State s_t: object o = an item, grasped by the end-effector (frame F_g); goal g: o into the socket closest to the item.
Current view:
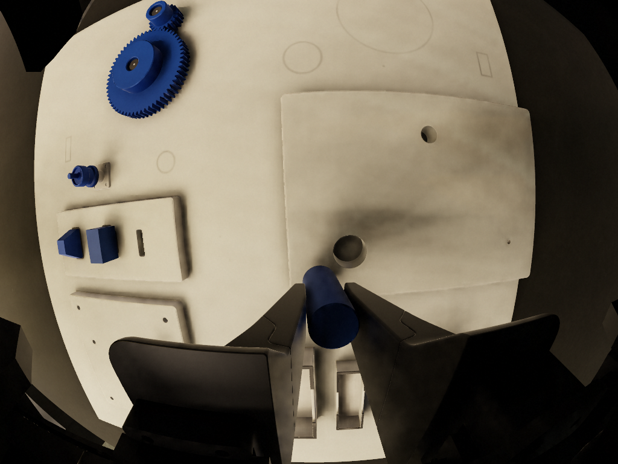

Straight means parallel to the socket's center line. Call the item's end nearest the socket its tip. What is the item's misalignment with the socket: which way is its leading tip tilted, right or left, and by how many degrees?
Left, 6 degrees
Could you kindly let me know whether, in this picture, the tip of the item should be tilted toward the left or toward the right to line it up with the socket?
The tip should be tilted toward the right.
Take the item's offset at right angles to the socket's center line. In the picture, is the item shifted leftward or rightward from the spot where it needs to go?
It's shifted leftward.
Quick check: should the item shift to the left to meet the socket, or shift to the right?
It should shift to the right.
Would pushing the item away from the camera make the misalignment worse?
Yes
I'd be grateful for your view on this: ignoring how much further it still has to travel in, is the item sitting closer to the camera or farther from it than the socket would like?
farther
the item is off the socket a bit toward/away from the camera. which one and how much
away, 10 mm
